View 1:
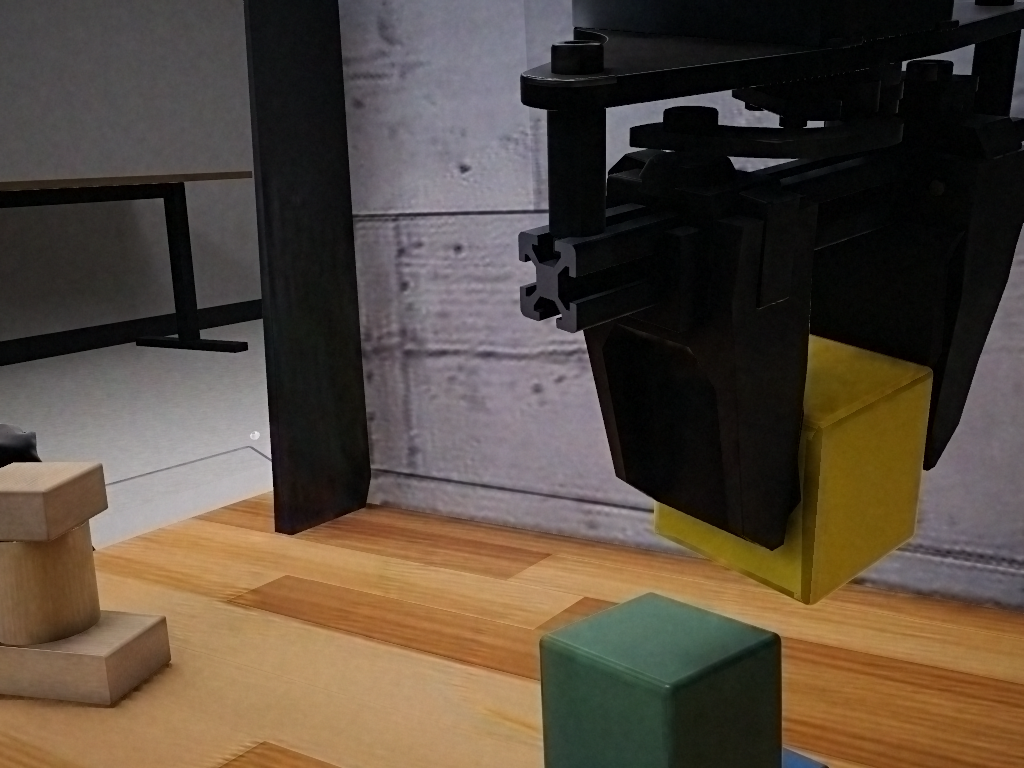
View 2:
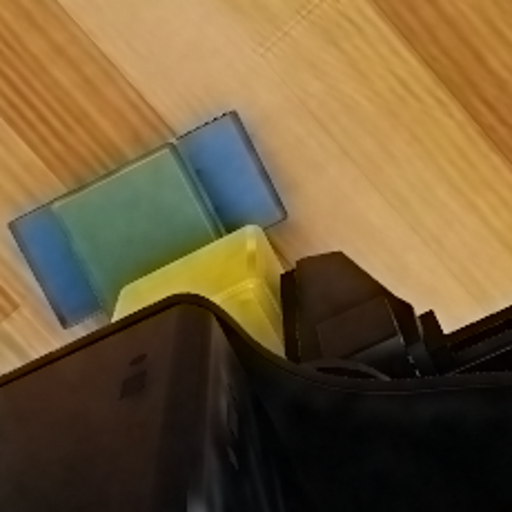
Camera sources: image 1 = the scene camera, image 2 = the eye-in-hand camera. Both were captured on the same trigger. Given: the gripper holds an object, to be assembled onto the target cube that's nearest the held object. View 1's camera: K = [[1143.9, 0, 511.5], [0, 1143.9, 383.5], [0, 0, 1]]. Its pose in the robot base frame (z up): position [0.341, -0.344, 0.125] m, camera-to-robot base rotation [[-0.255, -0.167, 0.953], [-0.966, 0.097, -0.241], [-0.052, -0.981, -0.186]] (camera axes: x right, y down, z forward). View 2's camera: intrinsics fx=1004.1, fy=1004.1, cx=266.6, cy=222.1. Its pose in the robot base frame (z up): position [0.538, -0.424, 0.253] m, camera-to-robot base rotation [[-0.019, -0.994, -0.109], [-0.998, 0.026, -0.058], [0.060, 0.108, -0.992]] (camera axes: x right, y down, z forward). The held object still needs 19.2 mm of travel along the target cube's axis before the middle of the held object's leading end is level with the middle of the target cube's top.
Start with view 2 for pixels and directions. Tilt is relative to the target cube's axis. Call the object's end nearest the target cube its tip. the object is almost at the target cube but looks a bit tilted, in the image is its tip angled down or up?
its tip is angled up.
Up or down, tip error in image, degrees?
Up 12°
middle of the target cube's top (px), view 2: (143, 237)
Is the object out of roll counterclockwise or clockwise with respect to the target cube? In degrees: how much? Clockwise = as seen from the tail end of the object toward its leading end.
counterclockwise, 1°
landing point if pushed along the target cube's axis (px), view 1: (783, 650)
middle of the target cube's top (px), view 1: (658, 633)
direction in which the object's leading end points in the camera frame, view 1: [0.04, 0.92, 0.39]
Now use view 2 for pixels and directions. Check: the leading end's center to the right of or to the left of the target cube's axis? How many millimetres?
right, 16.2 mm
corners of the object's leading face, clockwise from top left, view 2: (115, 288), (257, 218), (329, 351), (193, 416)
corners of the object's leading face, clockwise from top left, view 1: (647, 536), (762, 474), (920, 536), (808, 613)
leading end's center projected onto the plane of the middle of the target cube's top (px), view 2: (222, 301)
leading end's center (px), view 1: (782, 536)
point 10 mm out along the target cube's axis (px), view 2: (140, 243)
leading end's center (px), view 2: (224, 320)
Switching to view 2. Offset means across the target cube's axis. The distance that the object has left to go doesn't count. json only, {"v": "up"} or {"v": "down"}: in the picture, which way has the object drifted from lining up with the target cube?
{"v": "down"}
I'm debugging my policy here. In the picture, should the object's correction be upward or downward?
Upward
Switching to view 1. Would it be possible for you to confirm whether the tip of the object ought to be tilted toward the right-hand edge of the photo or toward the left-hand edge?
It ought to be tilted toward the right-hand edge.
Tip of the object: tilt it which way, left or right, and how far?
3° to the right
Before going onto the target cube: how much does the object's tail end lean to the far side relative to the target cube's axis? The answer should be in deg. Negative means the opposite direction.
-12
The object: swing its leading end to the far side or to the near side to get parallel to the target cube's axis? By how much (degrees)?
near side, 12°
